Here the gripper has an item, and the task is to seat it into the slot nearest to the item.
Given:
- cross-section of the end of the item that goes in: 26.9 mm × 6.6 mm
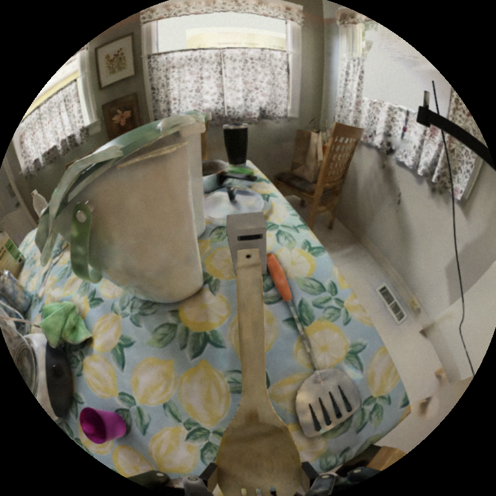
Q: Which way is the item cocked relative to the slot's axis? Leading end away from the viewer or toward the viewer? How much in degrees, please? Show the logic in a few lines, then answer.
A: If it were straight, the item would be seen about 47° from end-on
It's seen about 45° from end-on
Its tail end leans 47 - 45 = 2° toward the viewer, so its leading end points away from the viewer
Answer: Away, 2°

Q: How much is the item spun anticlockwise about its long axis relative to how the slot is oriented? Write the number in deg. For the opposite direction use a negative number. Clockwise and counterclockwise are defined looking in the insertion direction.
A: 1

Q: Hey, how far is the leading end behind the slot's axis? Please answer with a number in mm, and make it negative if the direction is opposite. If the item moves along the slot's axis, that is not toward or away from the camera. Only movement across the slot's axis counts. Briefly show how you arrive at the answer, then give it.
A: Leading end at (247, 250), slot at (250, 237)
Gap along the axis ≈ 20.1 mm
Pushed straight in, it lands at (246, 239)
Its miss has a component of 1.3 px away from the viewer
Scale that way ≈ 0.56 px/mm
Offset = 1.3 / 0.56 = 2.3 mm
Answer: 2.3
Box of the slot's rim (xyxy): [239, 234, 260, 240]
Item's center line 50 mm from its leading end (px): (249, 284)
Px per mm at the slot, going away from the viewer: 0.6
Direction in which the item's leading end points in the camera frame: [-0.04, -0.70, 0.72]
